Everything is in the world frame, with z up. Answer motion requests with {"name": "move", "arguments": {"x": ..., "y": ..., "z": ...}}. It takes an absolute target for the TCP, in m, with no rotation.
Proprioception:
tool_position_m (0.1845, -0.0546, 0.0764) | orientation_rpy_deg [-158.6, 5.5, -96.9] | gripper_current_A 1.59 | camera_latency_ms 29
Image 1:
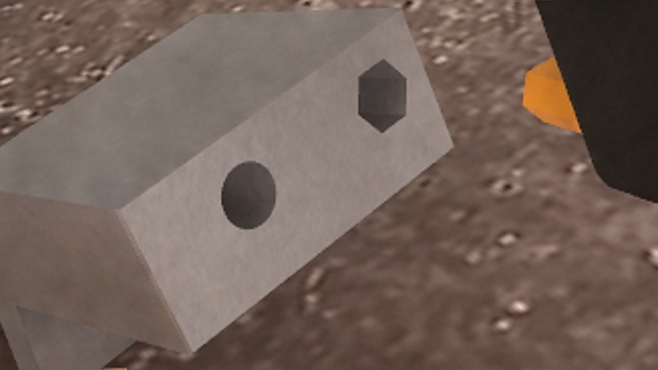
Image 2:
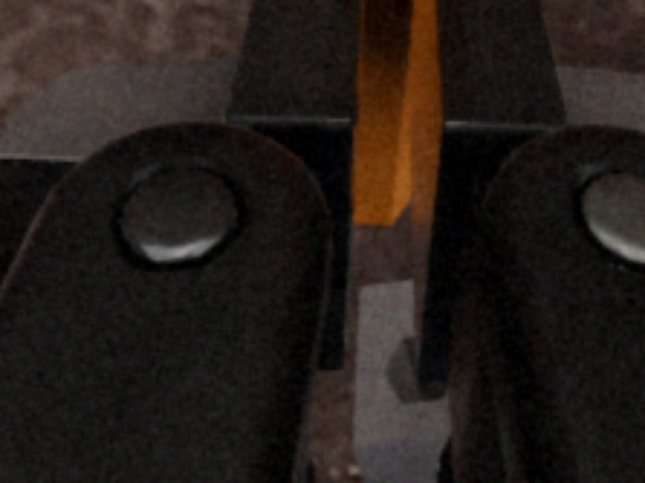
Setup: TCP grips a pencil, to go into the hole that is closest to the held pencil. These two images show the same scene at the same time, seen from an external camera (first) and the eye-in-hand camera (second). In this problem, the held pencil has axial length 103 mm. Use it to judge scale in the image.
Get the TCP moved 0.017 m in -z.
{"name": "move", "arguments": {"x": 0.1845, "y": -0.0546, "z": 0.0594}}
